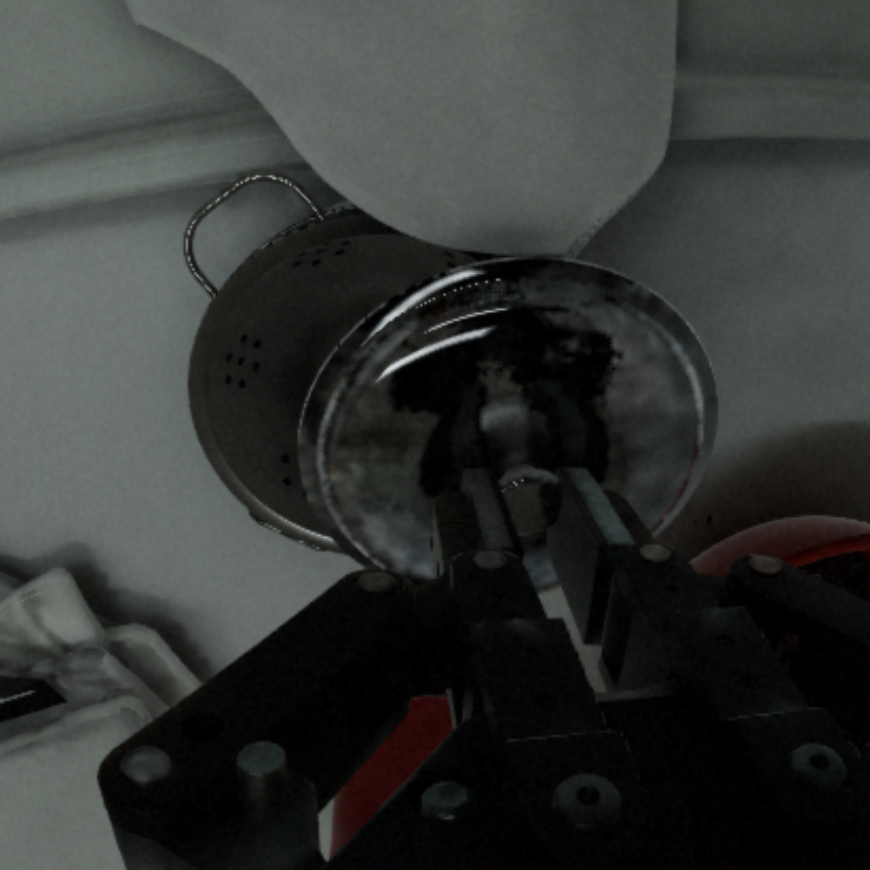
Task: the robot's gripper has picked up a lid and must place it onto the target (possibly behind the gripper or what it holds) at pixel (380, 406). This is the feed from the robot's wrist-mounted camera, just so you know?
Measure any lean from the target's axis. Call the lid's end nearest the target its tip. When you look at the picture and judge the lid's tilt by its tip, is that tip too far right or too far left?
The tip is too far left.

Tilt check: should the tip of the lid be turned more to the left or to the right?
right

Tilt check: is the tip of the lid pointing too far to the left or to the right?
left

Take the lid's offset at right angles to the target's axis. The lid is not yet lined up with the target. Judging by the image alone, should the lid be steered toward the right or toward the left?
Toward the left

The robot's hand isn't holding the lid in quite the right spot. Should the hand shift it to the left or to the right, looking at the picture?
It should shift it to the left.

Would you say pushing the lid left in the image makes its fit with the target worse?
No

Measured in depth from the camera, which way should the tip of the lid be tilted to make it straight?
Away from the camera

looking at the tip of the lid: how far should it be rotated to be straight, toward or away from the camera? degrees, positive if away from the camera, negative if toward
+6°
